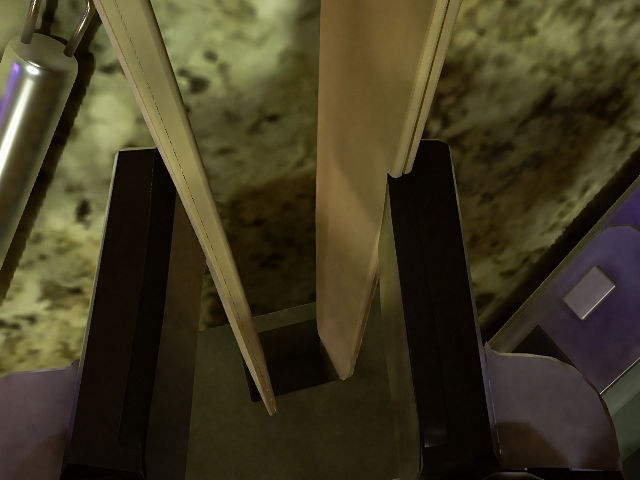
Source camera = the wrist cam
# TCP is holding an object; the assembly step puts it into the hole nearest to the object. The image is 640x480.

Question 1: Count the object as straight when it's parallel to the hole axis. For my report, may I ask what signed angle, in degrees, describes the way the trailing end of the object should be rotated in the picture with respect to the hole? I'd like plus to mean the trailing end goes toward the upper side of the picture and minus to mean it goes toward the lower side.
+4°
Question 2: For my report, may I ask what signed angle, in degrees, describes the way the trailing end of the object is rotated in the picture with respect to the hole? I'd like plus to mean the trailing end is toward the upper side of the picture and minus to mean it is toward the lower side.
-4°
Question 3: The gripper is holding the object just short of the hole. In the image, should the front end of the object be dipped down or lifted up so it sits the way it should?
down
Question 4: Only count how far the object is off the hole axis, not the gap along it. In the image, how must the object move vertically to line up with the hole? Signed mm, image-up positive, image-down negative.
+6.7 mm
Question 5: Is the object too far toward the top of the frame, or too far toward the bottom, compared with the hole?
Too far toward the bottom
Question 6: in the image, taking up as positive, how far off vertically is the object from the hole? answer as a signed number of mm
-6.7 mm
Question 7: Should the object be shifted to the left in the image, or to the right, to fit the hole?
It should be shifted to the left.
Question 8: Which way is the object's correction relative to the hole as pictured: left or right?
Left
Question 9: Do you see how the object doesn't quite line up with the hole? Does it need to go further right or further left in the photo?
It needs to go further left.
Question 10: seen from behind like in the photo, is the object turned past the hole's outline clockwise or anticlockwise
anticlockwise
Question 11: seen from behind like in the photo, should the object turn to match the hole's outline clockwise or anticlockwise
clockwise
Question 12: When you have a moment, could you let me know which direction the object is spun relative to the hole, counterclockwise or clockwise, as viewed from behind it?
Counterclockwise
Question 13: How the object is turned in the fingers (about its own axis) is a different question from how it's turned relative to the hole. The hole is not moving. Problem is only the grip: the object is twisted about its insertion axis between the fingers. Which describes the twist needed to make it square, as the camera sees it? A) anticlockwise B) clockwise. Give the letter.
B
